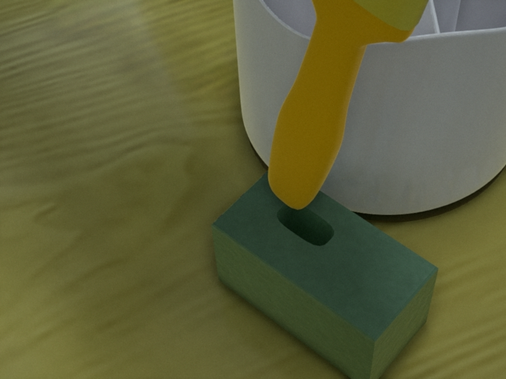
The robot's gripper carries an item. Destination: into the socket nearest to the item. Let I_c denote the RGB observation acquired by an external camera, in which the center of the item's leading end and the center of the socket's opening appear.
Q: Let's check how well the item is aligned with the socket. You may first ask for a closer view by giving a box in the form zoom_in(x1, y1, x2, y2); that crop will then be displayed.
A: zoom_in(140, 0, 440, 300)
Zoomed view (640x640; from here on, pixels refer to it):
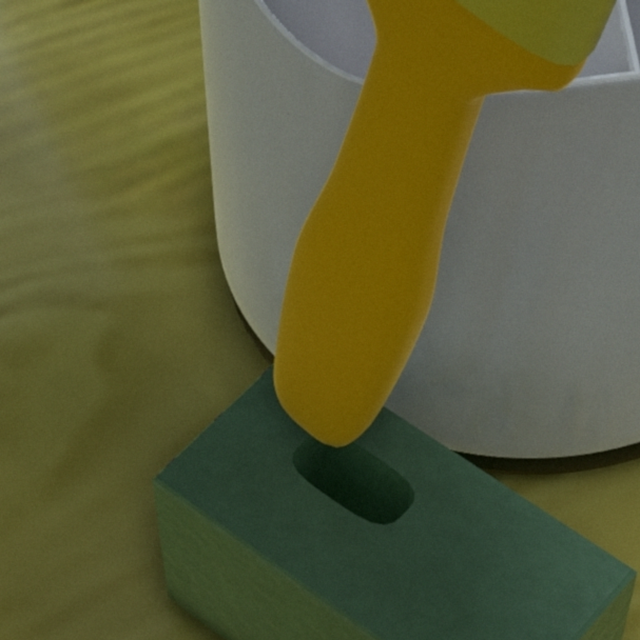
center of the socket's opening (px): (353, 477)
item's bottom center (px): (314, 422)
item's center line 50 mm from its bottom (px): (366, 263)
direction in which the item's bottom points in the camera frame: [-0.12, 0.47, 0.87]
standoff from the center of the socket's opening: 0.73 cm
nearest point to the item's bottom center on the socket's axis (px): (353, 452)
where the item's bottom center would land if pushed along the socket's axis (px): (314, 447)
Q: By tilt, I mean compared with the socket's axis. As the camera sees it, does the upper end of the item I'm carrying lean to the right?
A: Yes
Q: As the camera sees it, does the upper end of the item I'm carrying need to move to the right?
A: No
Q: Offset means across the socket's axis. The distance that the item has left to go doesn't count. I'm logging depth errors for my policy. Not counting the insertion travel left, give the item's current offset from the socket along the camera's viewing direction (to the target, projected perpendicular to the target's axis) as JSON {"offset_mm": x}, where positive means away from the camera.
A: {"offset_mm": 6.2}
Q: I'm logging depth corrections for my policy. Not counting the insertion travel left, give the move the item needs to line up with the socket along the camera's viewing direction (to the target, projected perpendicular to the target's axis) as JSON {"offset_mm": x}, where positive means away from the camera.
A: {"offset_mm": -6.2}
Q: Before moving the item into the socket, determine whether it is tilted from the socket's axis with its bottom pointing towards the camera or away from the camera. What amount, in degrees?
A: away, 7 degrees
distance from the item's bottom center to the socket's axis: 0.90 cm
